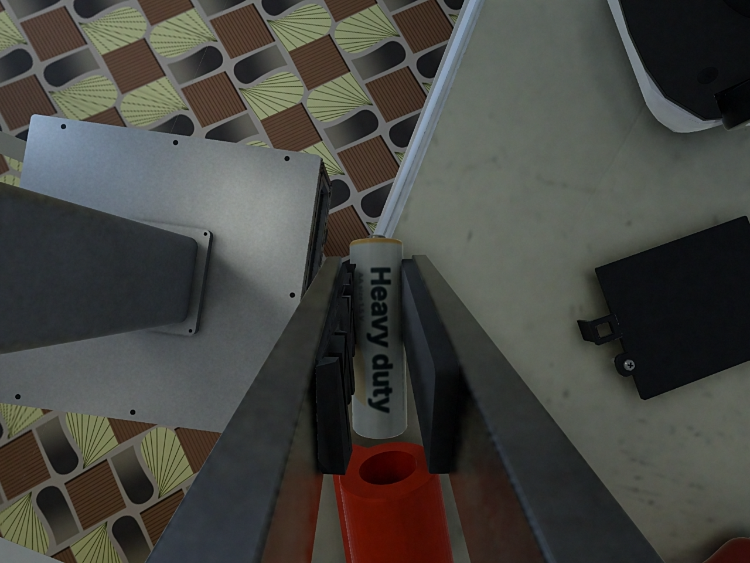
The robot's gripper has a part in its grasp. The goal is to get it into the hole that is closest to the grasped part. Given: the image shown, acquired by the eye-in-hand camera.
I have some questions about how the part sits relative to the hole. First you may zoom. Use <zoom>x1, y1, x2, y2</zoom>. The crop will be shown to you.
<zoom>170, 230, 500, 560</zoom>
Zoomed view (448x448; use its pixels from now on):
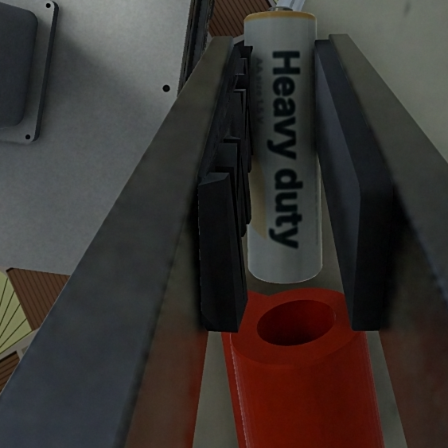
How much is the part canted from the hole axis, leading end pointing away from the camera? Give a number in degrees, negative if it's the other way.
-1
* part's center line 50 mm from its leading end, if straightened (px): (244, 13)
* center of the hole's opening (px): (296, 320)
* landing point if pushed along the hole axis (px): (294, 328)
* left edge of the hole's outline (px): (256, 328)
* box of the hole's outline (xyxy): [256, 299, 335, 345]
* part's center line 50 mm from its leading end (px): (279, 10)
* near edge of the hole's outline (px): (299, 344)
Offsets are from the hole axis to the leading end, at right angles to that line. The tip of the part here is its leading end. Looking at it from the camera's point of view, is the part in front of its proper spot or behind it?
front
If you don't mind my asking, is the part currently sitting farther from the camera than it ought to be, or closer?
closer
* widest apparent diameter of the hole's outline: 80 px
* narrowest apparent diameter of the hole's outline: 44 px
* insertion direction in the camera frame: [0.16, 0.99, -0.02]
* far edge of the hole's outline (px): (292, 301)
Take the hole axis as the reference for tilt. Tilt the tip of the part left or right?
Right
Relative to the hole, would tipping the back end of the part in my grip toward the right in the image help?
No
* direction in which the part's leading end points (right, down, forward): [0.02, 1.00, -0.05]
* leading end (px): (285, 269)
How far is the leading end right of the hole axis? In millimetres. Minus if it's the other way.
-0.5
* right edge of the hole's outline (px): (335, 313)
